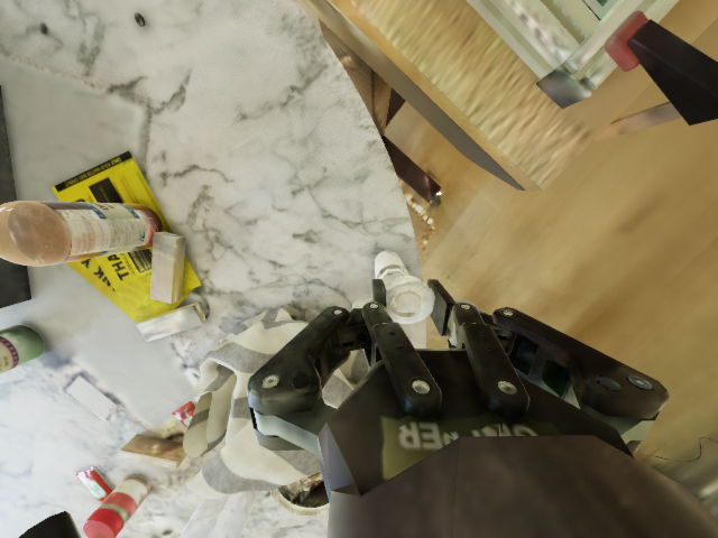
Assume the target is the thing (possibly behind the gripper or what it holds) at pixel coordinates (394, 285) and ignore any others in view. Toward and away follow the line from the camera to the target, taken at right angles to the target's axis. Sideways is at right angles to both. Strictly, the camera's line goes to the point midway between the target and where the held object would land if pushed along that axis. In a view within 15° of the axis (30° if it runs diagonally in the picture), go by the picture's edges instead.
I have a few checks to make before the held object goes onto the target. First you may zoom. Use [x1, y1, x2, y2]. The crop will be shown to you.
[340, 240, 460, 360]
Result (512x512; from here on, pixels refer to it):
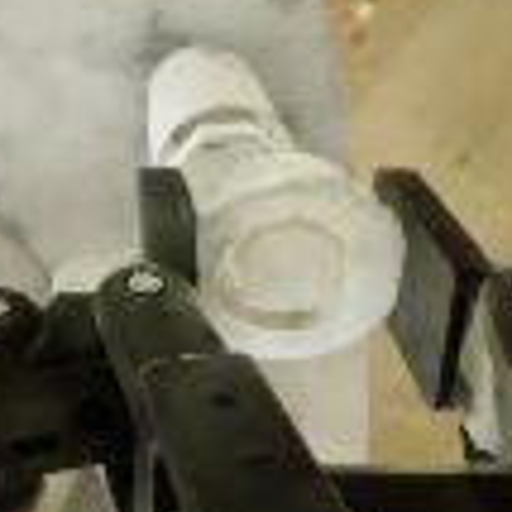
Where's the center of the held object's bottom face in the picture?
(278, 225)
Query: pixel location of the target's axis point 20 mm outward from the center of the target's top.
(243, 230)
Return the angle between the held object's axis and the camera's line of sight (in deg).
39 deg
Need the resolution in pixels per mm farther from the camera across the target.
5.3
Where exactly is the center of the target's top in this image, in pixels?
(231, 193)
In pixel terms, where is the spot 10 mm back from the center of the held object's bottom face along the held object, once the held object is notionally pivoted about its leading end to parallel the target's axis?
(287, 247)
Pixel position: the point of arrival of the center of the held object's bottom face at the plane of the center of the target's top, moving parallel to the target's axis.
(261, 185)
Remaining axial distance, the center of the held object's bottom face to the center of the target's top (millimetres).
Unclear at this size: roughly 13 to 33 mm. A closer look would help.
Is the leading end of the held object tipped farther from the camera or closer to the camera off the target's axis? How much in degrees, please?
Closer, 18 deg
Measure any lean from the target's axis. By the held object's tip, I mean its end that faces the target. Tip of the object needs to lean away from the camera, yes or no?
Yes
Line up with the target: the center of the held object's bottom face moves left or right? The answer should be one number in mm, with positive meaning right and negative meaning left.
-5.6
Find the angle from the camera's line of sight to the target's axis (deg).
18 deg
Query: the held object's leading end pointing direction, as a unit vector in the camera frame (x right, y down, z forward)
[0.01, -0.54, 0.84]
